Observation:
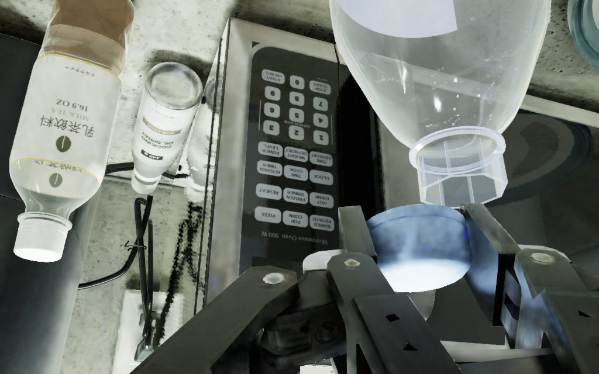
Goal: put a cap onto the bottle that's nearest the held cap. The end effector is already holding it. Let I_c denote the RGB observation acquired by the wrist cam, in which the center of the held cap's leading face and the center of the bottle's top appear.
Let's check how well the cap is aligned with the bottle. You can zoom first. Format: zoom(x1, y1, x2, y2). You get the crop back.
zoom(260, 64, 570, 374)
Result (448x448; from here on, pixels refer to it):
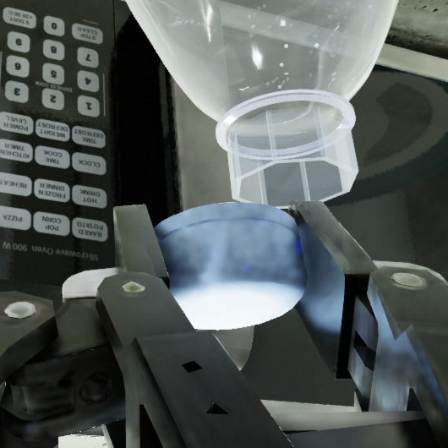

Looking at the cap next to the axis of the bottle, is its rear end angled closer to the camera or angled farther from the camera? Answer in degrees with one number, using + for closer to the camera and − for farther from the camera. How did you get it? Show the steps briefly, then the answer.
If it were straight, the cap would be seen about 69° from end-on
It's seen about 63° from end-on
Its rear end leans 69 - 63 = 6° closer to the camera, so its leading end points farther from the camera
Answer: +6

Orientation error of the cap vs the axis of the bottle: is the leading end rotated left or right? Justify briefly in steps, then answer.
Leading end at (219, 238)
10 mm back along its center line: (225, 280)
If it were straight, that would be at (223, 282)
The difference has a component of 2.8 px right
At about 4.89 px/mm, that's 2.8 / 4.89 = 0.6 mm
Its rear end leans asin(0.6 / 10) = 3° that way, so its leading end points left
Answer: left

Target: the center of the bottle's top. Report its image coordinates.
(293, 185)

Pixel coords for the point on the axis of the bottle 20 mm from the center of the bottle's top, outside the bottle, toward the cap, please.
(305, 274)

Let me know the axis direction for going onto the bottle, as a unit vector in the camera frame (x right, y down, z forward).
[0.01, -0.90, 0.43]

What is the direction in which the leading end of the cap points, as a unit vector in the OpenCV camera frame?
[-0.02, -0.85, 0.53]

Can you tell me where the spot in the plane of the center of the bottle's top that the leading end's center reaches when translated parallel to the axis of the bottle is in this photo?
(215, 192)

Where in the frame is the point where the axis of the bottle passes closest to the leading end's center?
(299, 232)
